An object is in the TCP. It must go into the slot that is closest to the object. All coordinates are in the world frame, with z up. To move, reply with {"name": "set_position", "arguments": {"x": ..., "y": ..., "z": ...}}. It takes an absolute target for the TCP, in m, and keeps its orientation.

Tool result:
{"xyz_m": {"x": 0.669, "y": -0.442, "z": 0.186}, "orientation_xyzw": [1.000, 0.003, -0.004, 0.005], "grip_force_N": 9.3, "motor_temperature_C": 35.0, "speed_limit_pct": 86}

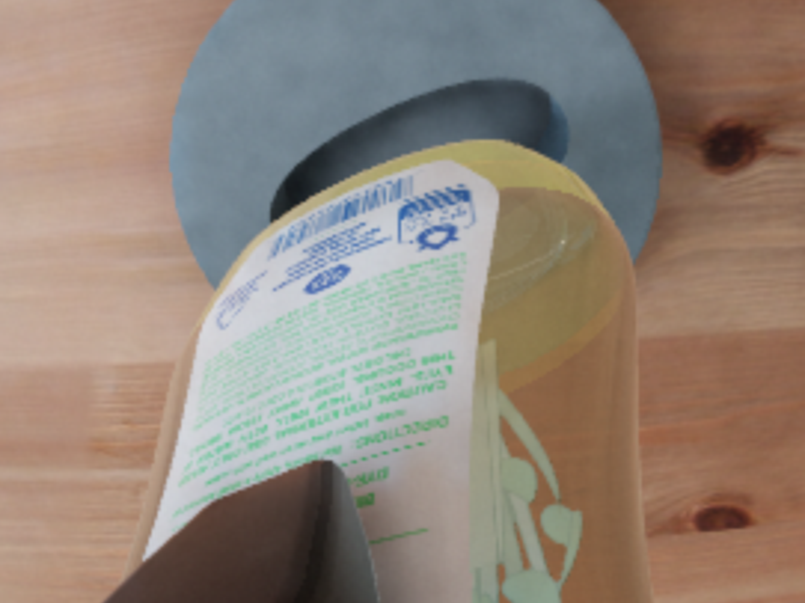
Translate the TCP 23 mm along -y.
{"name": "set_position", "arguments": {"x": 0.669, "y": -0.465, "z": 0.186}}
